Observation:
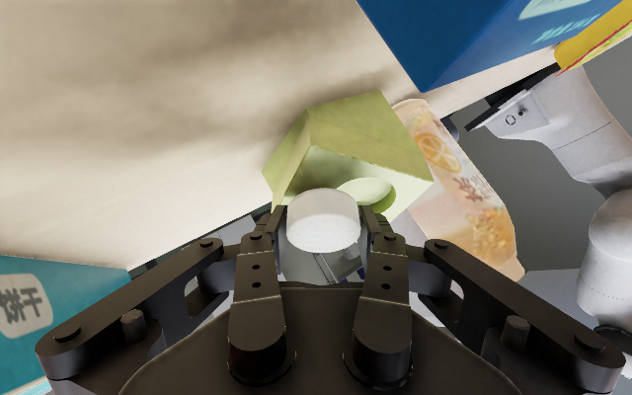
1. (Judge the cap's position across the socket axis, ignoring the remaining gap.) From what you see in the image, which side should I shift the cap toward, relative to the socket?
The right
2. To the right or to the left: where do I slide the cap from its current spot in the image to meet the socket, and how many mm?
To the right, 24.0 mm
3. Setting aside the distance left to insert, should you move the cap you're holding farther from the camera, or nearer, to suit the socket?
Farther
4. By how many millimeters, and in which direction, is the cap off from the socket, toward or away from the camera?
12.4 mm toward the camera
